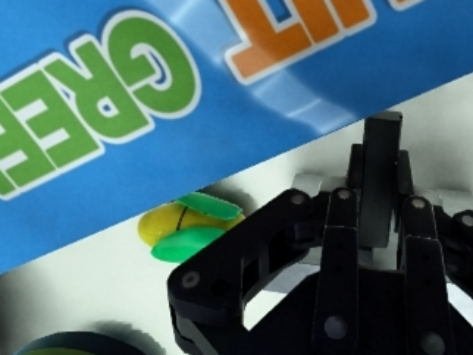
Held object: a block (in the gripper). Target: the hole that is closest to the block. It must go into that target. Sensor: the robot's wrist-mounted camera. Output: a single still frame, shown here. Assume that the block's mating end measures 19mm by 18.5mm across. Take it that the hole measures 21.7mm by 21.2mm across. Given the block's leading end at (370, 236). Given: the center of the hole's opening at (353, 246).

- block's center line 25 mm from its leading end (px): (375, 193)
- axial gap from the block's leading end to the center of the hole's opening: 10 mm
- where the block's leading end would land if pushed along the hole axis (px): (369, 252)
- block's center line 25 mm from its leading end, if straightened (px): (375, 195)
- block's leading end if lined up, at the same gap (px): (355, 230)

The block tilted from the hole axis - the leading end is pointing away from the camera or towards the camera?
towards

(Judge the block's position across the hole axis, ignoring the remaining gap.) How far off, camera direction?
3 mm too close to the camera.

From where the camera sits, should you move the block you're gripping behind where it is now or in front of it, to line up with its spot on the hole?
Behind

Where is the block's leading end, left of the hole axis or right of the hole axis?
right

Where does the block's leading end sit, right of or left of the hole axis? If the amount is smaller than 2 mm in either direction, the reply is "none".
right
